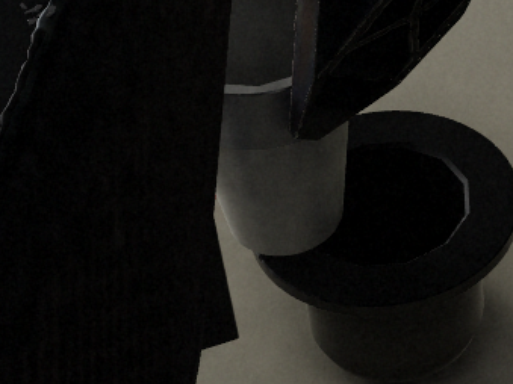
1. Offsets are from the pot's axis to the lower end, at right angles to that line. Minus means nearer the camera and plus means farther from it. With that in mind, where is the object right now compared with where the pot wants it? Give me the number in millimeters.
-6.3 mm

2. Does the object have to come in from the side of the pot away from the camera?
No

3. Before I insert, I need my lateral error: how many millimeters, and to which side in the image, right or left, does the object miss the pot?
17.5 mm, left

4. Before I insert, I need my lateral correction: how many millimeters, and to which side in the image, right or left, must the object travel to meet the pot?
17.5 mm, right
